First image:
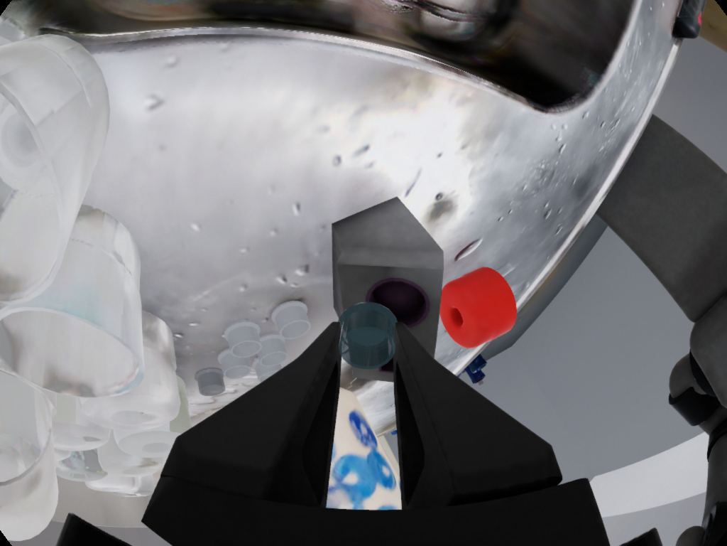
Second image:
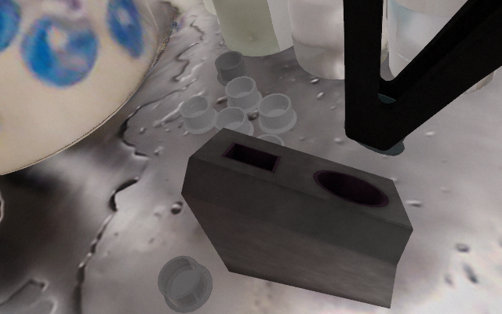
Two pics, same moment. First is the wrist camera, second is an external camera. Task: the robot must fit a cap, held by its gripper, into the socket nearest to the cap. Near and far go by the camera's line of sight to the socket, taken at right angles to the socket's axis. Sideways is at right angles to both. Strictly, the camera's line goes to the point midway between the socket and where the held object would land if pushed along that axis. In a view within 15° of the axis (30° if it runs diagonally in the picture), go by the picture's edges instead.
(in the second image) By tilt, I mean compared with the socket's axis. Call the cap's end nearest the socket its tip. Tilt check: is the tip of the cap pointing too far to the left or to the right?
left
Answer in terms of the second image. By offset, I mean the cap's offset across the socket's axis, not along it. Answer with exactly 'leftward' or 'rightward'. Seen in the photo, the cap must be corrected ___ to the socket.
leftward
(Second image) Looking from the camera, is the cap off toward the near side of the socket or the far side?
Far side
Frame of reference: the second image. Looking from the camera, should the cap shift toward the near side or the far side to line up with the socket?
Near side
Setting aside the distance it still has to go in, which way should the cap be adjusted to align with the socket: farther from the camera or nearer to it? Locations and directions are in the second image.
Nearer
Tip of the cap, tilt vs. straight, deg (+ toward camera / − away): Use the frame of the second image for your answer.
-10°
